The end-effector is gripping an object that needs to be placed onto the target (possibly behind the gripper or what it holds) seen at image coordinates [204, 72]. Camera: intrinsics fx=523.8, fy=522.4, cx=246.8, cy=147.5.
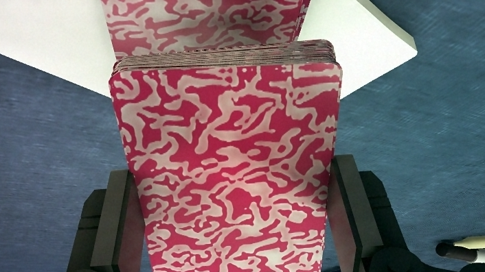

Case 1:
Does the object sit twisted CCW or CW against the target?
It sits twisted 6° CCW.
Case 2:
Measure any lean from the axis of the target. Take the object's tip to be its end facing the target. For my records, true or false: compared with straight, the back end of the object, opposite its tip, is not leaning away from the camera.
True
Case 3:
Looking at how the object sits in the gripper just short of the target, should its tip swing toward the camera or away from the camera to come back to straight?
Its tip should swing 25° toward the camera.
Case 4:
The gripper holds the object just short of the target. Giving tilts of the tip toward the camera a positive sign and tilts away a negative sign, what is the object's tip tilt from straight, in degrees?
-25°
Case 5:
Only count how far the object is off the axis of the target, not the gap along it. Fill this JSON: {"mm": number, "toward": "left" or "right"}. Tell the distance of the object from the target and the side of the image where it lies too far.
{"mm": 8.6, "toward": "right"}
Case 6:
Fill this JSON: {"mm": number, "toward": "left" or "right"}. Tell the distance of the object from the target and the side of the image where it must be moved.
{"mm": 8.6, "toward": "left"}
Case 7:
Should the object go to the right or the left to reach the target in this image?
The left
